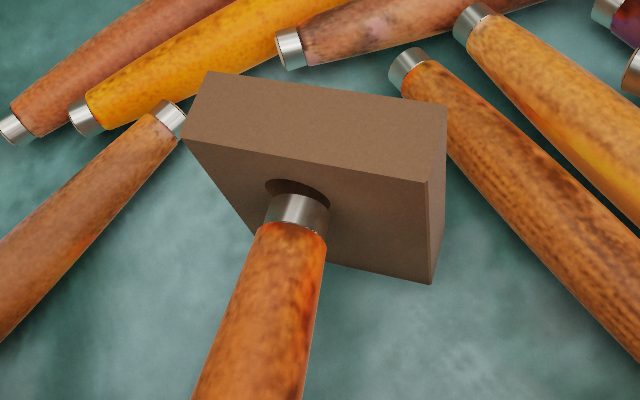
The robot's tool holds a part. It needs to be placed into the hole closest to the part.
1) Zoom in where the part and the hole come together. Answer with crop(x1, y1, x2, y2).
crop(180, 80, 500, 400)
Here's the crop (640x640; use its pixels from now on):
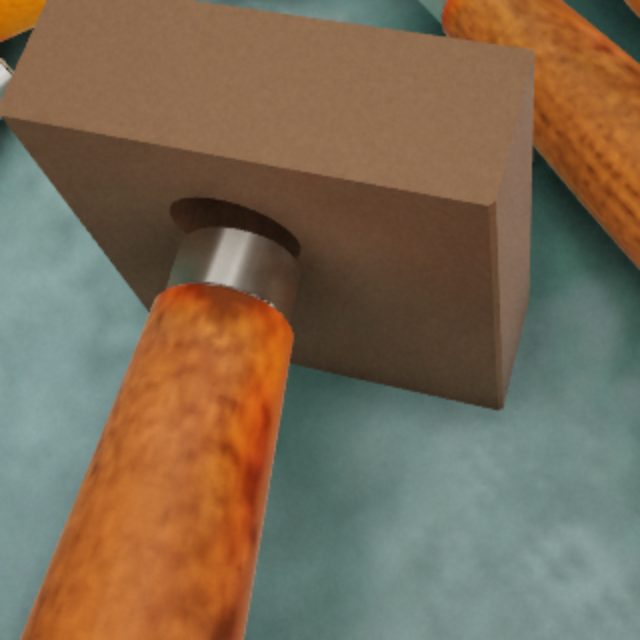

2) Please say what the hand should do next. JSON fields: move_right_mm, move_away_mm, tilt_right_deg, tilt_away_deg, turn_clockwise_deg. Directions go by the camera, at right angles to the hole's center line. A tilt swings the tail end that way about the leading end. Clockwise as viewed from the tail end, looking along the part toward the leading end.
{"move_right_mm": -2.0, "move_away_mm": 0.6, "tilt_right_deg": -3, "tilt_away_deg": 8, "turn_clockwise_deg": 0}
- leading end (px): (242, 251)
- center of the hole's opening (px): (234, 231)
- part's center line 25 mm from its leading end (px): (197, 414)
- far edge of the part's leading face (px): (233, 278)
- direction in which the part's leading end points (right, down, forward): [0.22, -0.84, 0.50]
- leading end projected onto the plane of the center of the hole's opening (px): (248, 234)
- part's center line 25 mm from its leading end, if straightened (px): (185, 418)
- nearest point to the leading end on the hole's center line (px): (228, 248)
